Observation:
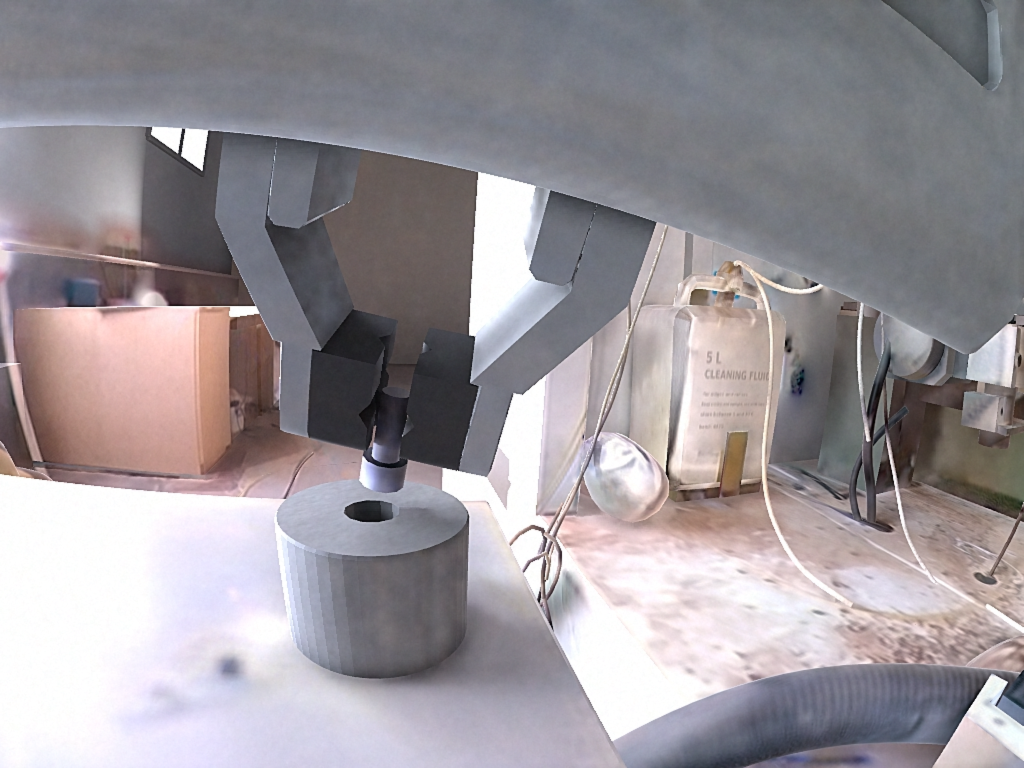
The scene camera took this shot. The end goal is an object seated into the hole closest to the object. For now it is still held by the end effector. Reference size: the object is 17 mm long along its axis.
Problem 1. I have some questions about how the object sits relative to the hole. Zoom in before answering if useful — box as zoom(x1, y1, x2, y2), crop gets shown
zoom(270, 350, 490, 570)
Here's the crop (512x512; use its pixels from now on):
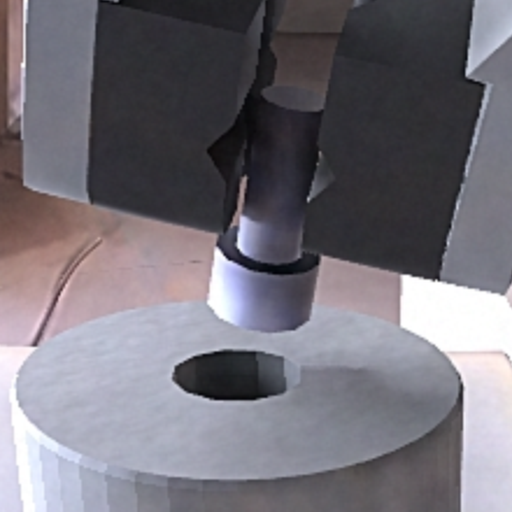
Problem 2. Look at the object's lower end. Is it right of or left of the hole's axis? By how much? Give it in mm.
1.9 mm right
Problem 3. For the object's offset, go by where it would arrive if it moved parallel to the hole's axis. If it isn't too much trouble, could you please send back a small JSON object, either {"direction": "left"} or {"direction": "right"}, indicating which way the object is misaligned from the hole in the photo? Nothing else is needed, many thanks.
{"direction": "right"}
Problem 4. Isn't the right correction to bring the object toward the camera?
Yes
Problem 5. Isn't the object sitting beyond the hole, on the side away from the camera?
Yes
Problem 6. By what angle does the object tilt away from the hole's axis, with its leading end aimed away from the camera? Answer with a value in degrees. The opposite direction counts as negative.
10
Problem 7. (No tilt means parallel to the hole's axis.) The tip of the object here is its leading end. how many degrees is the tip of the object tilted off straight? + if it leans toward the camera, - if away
-10°
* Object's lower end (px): (259, 305)
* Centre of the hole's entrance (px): (236, 374)
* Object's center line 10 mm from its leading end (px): (279, 185)
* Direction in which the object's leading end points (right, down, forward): [-0.24, 0.93, 0.27]
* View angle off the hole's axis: 67°
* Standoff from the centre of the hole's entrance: 4.6 mm
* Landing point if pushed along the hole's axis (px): (260, 360)
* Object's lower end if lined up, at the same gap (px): (235, 317)
